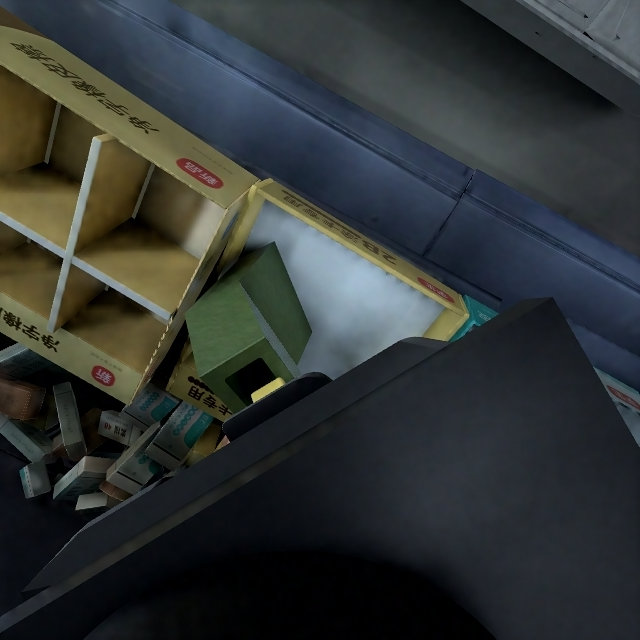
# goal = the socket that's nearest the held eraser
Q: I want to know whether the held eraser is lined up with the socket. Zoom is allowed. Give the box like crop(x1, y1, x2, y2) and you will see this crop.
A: crop(200, 320, 350, 470)
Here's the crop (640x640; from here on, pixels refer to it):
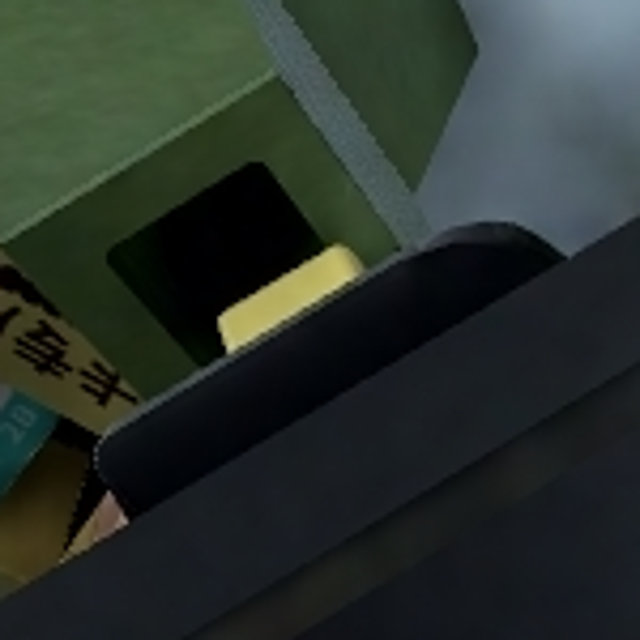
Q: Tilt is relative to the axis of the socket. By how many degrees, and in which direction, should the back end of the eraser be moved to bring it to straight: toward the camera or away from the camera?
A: 5°, toward the camera
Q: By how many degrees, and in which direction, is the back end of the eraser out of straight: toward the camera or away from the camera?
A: 5°, away from the camera
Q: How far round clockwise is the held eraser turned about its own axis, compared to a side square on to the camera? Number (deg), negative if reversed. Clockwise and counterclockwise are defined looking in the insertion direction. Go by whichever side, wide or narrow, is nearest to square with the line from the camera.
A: -11
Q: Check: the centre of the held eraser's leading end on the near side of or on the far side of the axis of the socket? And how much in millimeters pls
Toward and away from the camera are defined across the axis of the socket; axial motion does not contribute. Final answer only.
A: Far side, 6 mm
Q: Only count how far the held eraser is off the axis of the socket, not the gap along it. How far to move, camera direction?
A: 6 mm toward the camera.
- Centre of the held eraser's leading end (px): (335, 345)
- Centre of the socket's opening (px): (254, 297)
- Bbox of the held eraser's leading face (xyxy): [210, 234, 448, 446]
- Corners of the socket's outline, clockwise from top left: (99, 254), (258, 156), (394, 335), (250, 425)
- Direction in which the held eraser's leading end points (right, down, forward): [-0.37, -0.58, 0.73]
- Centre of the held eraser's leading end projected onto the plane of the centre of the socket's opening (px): (322, 316)
